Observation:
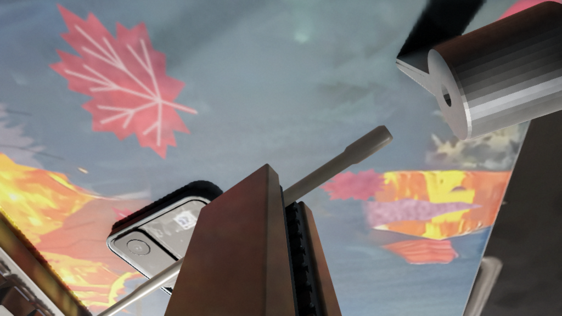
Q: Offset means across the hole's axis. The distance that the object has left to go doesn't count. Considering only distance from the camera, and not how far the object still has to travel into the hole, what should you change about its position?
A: Move it farther from the camera
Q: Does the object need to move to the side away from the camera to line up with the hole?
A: Yes
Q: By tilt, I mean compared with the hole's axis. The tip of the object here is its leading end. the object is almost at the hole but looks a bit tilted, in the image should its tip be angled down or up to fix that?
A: its tip should be angled down.
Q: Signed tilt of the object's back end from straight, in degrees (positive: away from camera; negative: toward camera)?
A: -1.8°
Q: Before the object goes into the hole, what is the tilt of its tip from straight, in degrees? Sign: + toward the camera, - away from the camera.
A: -1.8°
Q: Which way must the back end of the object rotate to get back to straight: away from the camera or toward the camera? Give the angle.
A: Away from the camera, 1.8°
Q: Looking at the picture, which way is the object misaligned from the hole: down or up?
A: Down
